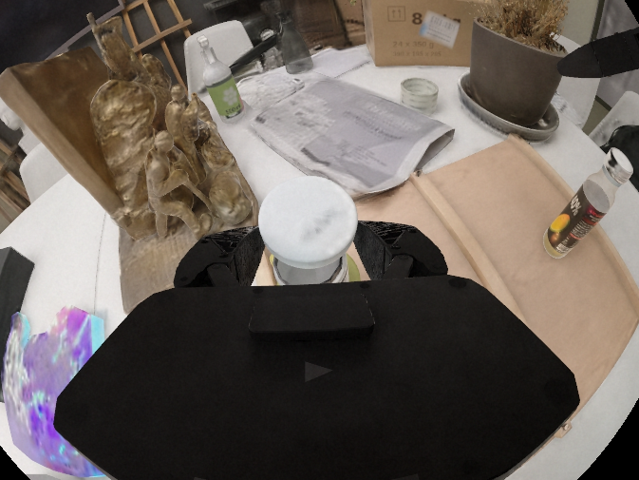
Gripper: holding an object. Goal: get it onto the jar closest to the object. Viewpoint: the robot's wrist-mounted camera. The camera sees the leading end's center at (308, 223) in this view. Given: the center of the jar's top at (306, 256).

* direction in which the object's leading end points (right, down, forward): [0.04, 0.51, 0.86]
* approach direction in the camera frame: [0.19, 0.58, 0.79]
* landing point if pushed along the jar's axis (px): (317, 251)
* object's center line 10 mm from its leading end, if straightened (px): (305, 213)

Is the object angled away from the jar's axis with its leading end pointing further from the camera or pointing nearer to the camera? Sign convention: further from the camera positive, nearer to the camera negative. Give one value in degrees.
7

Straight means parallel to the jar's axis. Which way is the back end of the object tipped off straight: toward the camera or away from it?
The back end is tipped toward the camera.

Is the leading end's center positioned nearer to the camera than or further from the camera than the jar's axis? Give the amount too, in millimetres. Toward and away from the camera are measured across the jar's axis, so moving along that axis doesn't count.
0 mm

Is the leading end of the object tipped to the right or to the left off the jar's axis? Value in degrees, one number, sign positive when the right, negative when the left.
-7

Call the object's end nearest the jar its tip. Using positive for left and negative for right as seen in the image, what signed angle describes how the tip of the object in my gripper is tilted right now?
7°
